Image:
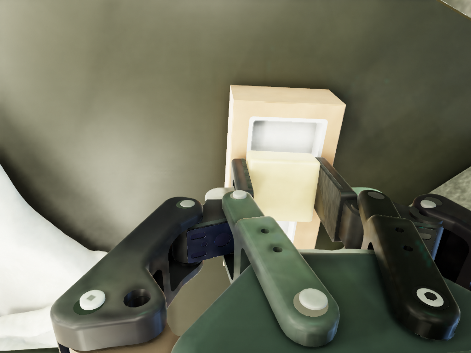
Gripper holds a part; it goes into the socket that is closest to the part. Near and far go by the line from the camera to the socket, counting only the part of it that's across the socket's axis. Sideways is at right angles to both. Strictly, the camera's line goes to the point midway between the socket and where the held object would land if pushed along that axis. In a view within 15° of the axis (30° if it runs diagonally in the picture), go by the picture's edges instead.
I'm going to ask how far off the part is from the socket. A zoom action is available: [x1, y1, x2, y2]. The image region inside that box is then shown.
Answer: [190, 90, 360, 260]
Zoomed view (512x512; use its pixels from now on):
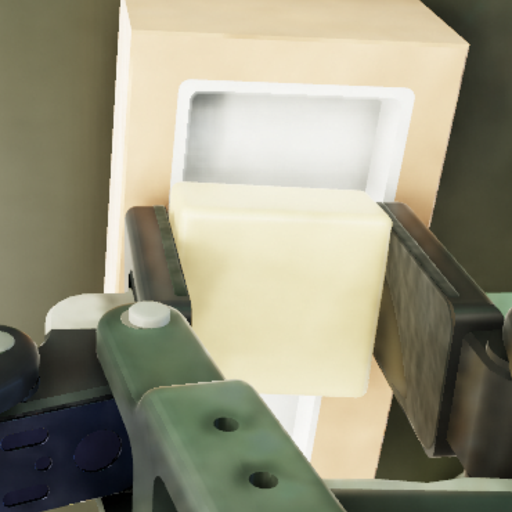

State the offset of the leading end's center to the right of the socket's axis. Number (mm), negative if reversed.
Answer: -9

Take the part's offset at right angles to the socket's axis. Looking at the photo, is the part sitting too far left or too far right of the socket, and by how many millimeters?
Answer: Too far left, 9 mm

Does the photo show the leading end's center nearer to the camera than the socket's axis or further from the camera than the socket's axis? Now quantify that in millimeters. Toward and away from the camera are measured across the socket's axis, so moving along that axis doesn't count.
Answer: Further, 12 mm

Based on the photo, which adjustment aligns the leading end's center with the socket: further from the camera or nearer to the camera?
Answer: Nearer

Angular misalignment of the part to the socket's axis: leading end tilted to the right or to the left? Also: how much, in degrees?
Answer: Left, 3 degrees

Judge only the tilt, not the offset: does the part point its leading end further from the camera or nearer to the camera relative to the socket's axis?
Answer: Further

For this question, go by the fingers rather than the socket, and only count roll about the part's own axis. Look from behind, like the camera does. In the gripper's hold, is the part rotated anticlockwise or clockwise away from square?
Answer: It's rotated clockwise by 2 degrees.

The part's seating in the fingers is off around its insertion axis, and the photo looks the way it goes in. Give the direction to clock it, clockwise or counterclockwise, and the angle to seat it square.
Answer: counterclockwise, 2°

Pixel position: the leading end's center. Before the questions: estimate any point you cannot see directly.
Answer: (260, 271)

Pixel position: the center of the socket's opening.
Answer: (284, 186)

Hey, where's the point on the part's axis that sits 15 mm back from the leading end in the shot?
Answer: (276, 305)

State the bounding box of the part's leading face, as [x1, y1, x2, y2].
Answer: [157, 178, 367, 357]

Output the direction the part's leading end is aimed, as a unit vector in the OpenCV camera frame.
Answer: [-0.06, -0.34, 0.94]

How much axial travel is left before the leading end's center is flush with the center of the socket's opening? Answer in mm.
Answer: 3 mm

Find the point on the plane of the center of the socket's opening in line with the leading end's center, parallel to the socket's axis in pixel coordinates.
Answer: (257, 263)

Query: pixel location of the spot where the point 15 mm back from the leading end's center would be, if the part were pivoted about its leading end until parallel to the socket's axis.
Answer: (276, 319)

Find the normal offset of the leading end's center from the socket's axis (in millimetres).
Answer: 14 mm
